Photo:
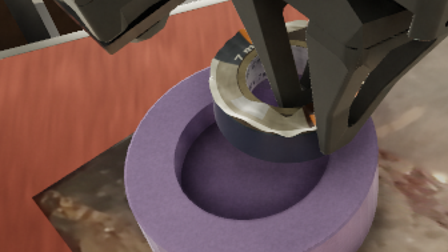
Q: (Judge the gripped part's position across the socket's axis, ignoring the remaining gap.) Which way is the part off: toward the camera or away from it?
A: Away from the camera, 14.7 mm.
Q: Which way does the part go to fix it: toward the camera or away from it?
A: Toward the camera, 14.7 mm.
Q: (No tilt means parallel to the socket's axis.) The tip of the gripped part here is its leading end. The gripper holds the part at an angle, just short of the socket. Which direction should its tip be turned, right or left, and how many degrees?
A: Right, 6 degrees
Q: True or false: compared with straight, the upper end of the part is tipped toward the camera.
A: False
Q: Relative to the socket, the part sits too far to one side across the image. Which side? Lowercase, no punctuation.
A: right
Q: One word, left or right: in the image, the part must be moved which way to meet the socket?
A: left
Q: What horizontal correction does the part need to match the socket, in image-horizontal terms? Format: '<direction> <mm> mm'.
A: left 17.9 mm
